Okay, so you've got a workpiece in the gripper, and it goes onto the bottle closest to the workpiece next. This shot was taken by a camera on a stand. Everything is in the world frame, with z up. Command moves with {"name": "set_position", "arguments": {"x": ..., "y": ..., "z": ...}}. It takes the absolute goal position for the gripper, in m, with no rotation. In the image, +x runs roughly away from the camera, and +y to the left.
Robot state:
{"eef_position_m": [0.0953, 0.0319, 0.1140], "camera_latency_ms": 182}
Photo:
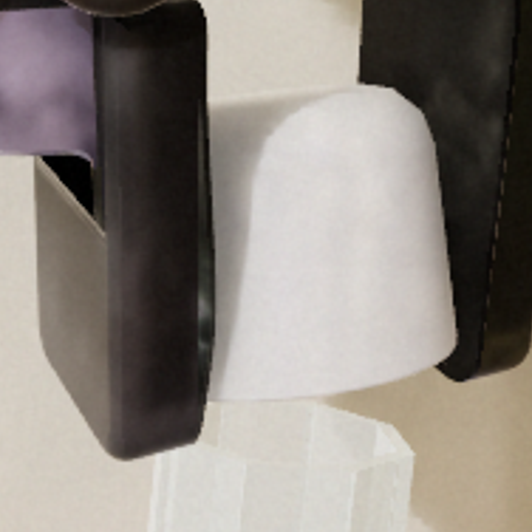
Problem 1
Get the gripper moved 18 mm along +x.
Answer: {"name": "set_position", "arguments": {"x": 0.1133, "y": 0.0319, "z": 0.1140}}
